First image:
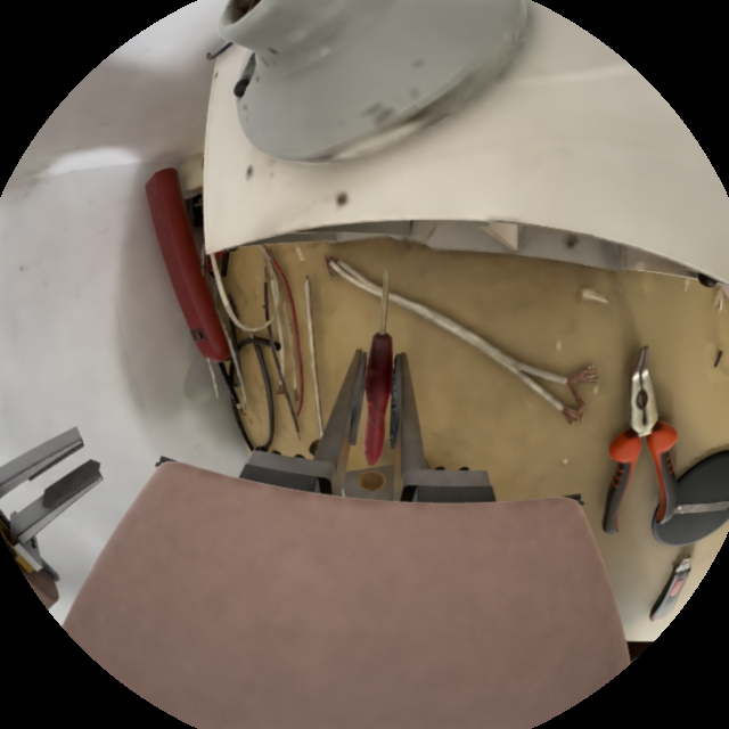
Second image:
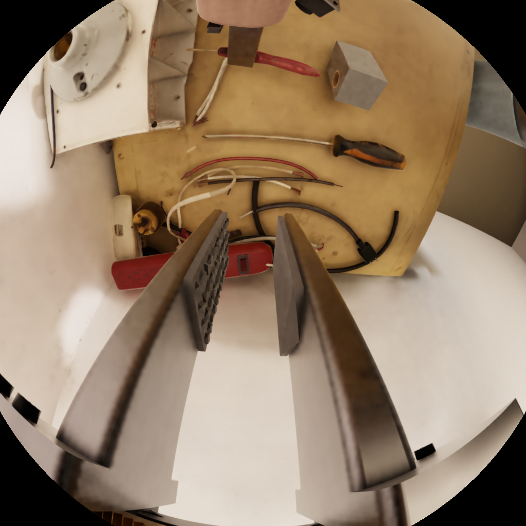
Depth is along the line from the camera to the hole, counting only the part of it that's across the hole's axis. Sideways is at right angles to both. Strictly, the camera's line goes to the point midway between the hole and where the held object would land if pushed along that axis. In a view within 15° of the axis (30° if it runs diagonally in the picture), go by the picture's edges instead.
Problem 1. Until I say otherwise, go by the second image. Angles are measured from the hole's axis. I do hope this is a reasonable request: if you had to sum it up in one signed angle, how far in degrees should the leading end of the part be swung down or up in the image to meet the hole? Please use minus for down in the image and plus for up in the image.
+10°
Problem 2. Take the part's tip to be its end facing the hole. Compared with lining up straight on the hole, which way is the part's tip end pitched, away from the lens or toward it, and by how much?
Away from the lens, 4°
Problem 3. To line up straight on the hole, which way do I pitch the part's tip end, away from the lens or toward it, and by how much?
Toward the lens, 4°
